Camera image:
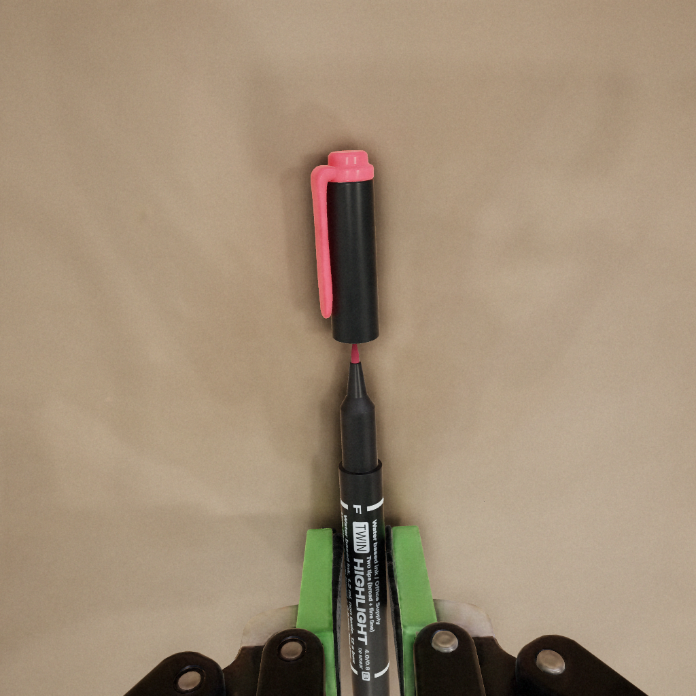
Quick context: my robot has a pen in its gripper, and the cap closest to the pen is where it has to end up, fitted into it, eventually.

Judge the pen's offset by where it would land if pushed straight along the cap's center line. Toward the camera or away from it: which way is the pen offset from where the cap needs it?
Away

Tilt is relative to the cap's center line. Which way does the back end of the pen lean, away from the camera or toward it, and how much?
Toward the camera, 6 degrees.

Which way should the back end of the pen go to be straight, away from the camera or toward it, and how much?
Away from the camera, 6 degrees.
